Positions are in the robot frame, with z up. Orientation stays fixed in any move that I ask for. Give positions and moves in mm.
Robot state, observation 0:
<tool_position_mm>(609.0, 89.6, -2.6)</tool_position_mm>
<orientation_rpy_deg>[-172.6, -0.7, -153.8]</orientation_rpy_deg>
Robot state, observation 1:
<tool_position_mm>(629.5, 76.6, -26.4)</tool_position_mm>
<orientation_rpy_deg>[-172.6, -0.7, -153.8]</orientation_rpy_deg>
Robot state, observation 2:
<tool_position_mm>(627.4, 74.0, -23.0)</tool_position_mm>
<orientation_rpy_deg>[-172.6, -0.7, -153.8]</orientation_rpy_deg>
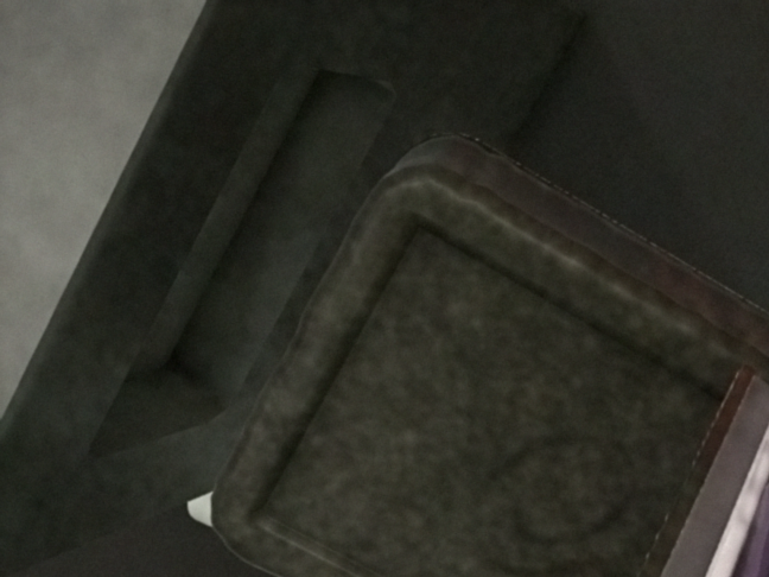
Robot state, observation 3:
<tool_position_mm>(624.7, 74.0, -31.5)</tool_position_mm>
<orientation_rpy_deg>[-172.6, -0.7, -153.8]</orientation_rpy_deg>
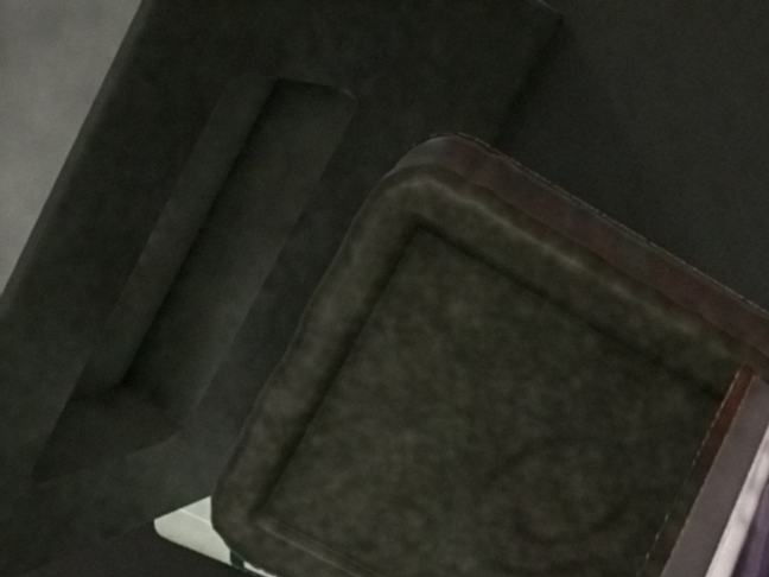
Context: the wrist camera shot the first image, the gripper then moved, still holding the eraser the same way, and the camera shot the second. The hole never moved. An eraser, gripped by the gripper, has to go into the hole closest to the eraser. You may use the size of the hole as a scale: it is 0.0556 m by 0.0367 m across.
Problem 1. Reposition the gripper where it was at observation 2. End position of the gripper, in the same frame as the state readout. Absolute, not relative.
(627.4, 74.0, -23.0)
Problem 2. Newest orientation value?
[-172.6, -0.7, -153.8]
